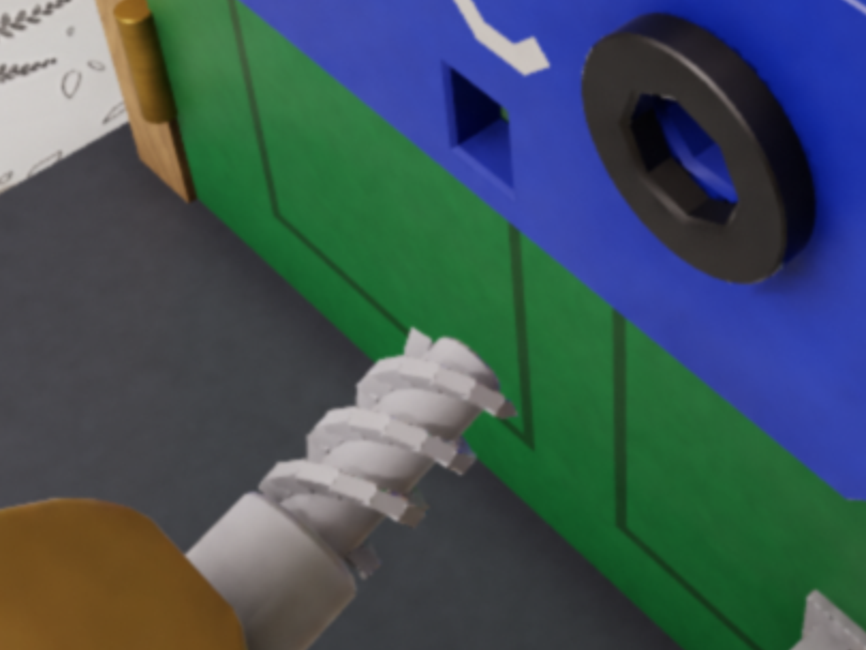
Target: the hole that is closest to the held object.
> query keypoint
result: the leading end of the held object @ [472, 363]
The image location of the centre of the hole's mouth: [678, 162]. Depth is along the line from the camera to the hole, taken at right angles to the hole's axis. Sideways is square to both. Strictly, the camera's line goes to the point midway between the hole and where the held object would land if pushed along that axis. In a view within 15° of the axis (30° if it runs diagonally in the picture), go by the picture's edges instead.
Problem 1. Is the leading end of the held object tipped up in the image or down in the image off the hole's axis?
Up

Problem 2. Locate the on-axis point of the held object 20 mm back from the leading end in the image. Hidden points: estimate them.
[274, 572]

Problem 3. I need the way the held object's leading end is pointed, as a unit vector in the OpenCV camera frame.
[0.59, -0.64, 0.50]

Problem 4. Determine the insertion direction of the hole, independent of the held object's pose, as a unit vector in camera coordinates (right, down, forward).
[0.68, -0.48, 0.56]

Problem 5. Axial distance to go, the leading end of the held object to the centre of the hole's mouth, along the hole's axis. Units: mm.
24.2 mm

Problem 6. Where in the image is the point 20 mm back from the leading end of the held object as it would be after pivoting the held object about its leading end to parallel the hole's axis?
[242, 531]

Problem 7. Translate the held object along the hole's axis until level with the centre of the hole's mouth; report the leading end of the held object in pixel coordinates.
[702, 194]
